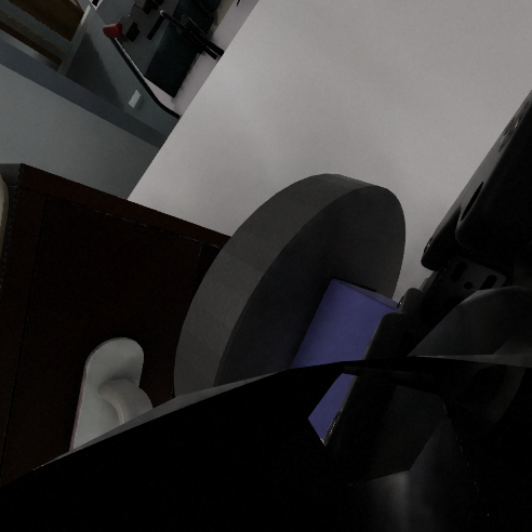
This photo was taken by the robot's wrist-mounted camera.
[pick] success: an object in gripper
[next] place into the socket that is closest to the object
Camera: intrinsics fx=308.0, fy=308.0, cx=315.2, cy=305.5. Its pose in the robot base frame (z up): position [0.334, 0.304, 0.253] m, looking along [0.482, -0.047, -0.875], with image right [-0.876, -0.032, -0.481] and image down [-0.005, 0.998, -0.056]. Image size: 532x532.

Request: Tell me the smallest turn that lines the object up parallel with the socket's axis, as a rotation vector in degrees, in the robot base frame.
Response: [-1, -1, 1]
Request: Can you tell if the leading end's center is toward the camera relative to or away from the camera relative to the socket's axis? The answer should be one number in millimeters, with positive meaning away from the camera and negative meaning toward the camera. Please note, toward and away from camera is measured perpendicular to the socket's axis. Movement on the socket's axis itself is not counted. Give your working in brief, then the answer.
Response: Leading end at (333, 339), socket at (333, 336)
Gap along the axis ≈ 2.2 mm
Pushed straight in, it lands at (329, 337)
Its miss has a component of 2.9 px toward the camera
Scale that way ≈ 0.72 px/mm
Offset = 2.9 / 0.72 = 4.0 mm
So: -4.0
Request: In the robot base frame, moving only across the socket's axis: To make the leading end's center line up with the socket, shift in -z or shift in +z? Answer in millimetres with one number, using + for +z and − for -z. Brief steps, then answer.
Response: Move down in the image ≈ -1.2 mm, along [0.42, 0.87, 0.25]
Move away from the camera ≈ 4.0 mm, along [0.11, 0.23, -0.97]
z: -1.2 × 0.25 + 4.0 × -0.97 = -4.2 mm
So: -4.2
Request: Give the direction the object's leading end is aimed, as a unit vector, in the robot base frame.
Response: [0.90, -0.44, -0.03]
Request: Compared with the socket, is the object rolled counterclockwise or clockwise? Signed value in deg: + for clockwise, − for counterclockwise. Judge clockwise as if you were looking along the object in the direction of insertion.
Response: 0
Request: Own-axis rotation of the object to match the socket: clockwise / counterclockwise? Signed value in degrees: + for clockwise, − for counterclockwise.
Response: 0
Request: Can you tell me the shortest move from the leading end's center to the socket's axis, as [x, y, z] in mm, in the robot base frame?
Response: [-0.1, -0.1, -4.2]
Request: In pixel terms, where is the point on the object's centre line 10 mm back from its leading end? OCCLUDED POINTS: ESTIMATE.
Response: (349, 349)
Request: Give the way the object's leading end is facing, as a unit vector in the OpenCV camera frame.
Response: [-0.76, -0.44, 0.48]
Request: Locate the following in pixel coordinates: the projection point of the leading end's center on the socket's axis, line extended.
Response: (337, 338)
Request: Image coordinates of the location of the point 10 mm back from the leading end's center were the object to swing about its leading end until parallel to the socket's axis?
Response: (349, 349)
